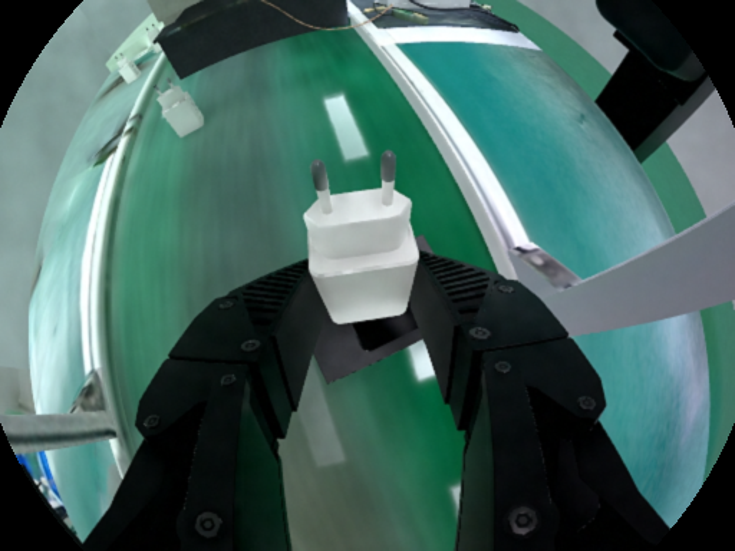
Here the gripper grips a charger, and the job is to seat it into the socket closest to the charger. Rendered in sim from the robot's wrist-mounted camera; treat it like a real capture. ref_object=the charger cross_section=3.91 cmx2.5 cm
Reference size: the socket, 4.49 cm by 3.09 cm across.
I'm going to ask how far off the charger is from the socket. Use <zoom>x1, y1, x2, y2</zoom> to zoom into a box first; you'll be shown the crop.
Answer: <zoom>200, 90, 510, 400</zoom>
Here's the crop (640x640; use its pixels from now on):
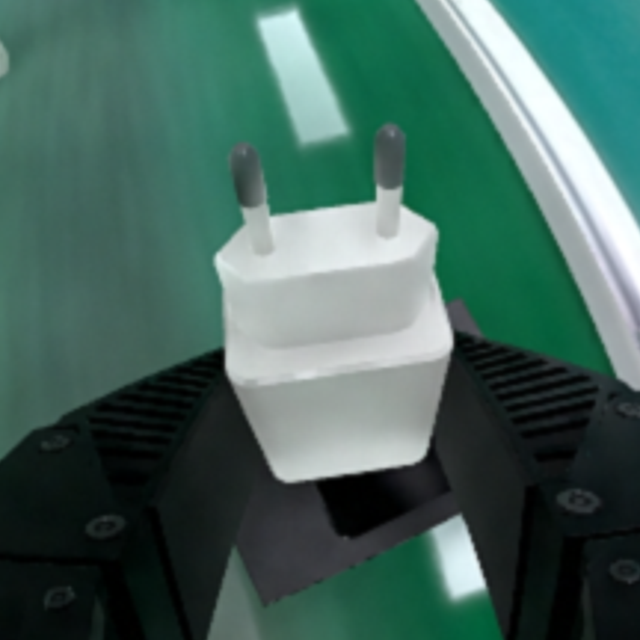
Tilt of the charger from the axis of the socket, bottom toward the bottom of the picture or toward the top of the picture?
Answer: down
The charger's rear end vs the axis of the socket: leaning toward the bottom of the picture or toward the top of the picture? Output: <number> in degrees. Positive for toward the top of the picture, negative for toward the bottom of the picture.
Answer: 12
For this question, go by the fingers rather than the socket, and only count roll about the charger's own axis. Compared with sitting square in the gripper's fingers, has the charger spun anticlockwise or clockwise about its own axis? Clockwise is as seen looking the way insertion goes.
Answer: anticlockwise
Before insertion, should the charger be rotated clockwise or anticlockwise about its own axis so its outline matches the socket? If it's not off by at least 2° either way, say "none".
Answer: anticlockwise
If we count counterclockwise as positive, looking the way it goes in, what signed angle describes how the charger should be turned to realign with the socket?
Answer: 17°
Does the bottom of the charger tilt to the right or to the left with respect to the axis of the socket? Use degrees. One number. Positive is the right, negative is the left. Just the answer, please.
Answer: 1
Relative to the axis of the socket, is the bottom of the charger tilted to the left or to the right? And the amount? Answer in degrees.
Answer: right, 1°
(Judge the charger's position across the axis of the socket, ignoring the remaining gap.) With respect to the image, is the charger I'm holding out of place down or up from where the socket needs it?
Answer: up
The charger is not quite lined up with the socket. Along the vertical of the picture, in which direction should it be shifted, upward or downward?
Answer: Downward
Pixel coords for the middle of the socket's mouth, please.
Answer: (388, 461)
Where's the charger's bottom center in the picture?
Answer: (345, 429)
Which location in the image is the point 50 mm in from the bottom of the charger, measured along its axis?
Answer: (333, 315)
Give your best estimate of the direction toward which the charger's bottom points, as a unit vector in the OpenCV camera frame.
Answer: [0.04, 0.47, 0.88]
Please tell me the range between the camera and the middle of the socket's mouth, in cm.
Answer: 15.9 cm
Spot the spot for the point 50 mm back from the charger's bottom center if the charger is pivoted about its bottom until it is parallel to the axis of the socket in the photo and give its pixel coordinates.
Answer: (337, 372)
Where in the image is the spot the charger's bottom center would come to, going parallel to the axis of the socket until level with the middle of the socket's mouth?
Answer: (346, 440)
